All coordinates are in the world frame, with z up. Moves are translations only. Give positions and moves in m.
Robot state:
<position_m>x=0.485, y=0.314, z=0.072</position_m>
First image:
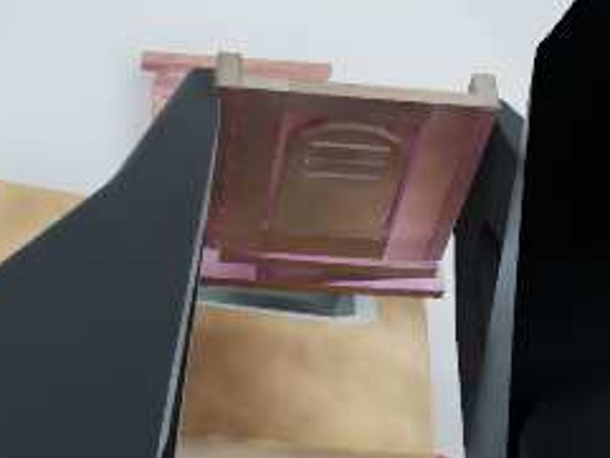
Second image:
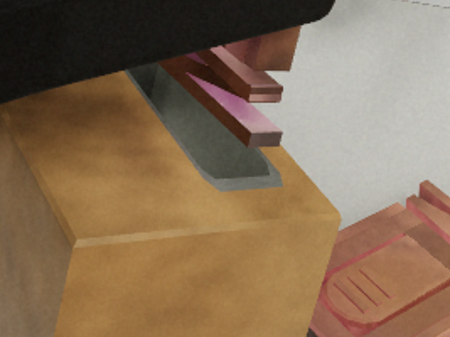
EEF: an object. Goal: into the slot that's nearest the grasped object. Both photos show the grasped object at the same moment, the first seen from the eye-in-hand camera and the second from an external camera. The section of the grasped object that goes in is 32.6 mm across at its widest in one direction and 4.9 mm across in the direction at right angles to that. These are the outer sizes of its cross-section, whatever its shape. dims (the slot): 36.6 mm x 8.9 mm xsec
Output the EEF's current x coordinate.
0.485 m
